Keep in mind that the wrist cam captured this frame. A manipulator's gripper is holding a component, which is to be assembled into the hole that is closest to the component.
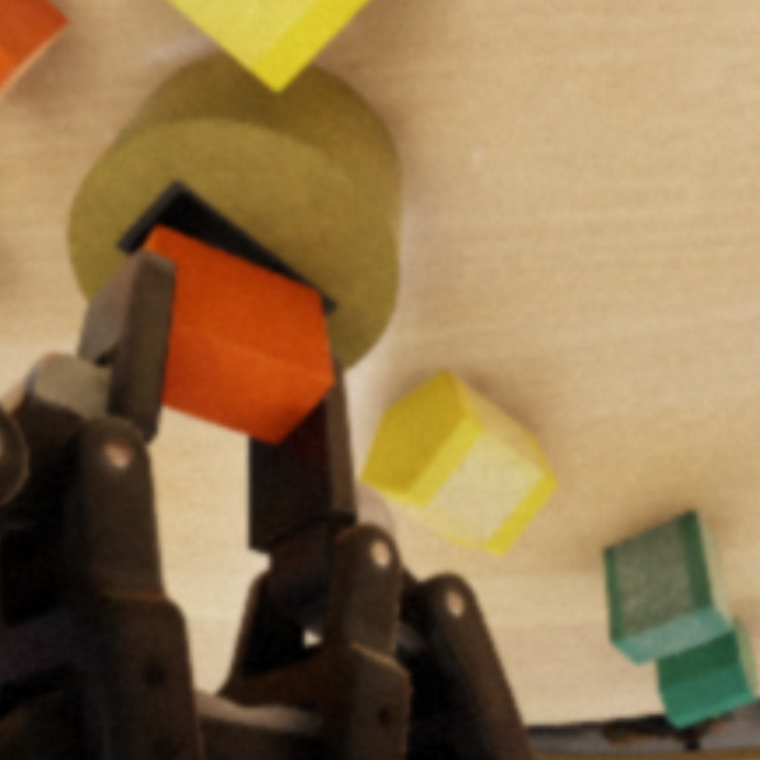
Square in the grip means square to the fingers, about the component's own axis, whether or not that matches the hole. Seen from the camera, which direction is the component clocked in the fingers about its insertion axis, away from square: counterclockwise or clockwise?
counterclockwise
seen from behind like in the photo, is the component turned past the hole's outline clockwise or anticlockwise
anticlockwise
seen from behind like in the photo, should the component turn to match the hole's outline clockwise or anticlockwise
clockwise
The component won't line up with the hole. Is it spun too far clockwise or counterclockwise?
It's spun 9° too far counterclockwise.
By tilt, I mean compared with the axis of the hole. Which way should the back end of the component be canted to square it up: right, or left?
It should be canted left.
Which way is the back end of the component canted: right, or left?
It's canted right.
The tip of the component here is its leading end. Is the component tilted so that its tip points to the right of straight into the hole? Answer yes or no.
no
